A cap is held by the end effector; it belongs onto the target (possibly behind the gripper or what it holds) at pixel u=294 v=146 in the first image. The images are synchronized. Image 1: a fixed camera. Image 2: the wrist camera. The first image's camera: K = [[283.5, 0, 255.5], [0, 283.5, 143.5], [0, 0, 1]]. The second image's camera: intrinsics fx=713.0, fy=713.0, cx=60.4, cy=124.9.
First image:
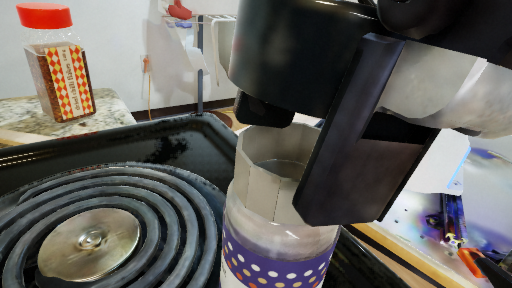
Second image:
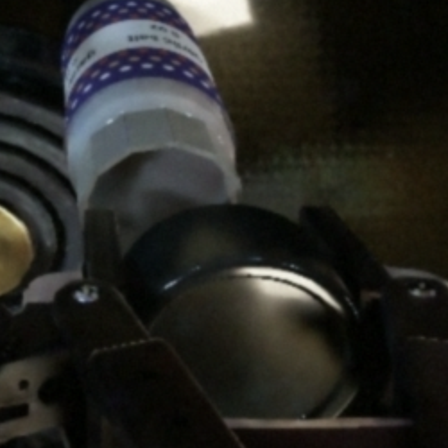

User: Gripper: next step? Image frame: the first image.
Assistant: Tilt the cap's tail end 5° left and 3° toward the camera, pivoting on its leading end. Shift the cap 1 mm left and 10 mm away from the camera. Then guide it straight on.
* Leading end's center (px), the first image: (311, 91)
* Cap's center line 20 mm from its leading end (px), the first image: (336, 8)
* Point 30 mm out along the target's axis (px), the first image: (312, 56)
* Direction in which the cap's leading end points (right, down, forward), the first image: [-0.19, 0.86, 0.47]
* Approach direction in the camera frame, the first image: [-0.10, 0.85, 0.52]
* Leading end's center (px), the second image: (219, 294)
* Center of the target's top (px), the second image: (161, 214)
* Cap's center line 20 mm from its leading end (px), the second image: (241, 360)
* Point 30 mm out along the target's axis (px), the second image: (179, 301)
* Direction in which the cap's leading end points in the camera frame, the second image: [0.01, -0.38, 0.93]
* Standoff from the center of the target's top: 23 mm
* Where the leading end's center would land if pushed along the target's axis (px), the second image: (200, 227)
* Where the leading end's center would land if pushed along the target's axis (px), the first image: (295, 164)

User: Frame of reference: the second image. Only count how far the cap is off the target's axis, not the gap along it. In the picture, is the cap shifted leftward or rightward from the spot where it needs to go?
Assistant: It's shifted rightward.
